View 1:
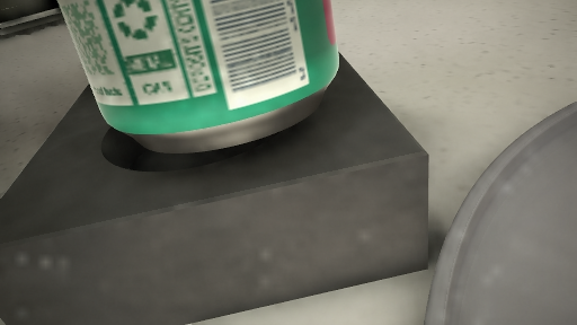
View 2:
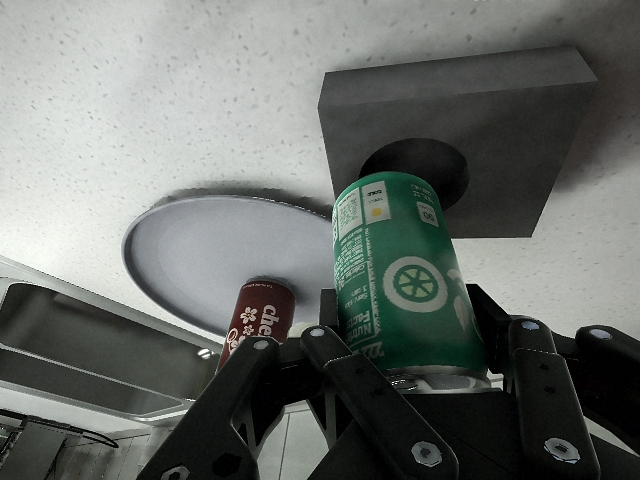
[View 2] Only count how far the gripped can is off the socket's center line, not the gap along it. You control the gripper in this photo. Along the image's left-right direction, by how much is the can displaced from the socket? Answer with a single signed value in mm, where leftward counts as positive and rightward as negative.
+15.9 mm

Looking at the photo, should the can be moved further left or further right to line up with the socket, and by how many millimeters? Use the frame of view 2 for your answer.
Further right, 15.9 mm

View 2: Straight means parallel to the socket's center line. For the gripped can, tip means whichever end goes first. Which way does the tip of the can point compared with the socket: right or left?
Left

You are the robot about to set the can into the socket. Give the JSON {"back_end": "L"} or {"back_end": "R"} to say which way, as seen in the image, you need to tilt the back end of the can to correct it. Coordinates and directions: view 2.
{"back_end": "L"}

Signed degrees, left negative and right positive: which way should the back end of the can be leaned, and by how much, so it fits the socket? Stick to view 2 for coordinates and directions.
-7°

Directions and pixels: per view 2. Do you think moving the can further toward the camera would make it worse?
No

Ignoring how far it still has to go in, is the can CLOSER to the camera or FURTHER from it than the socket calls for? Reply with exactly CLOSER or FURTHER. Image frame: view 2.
FURTHER
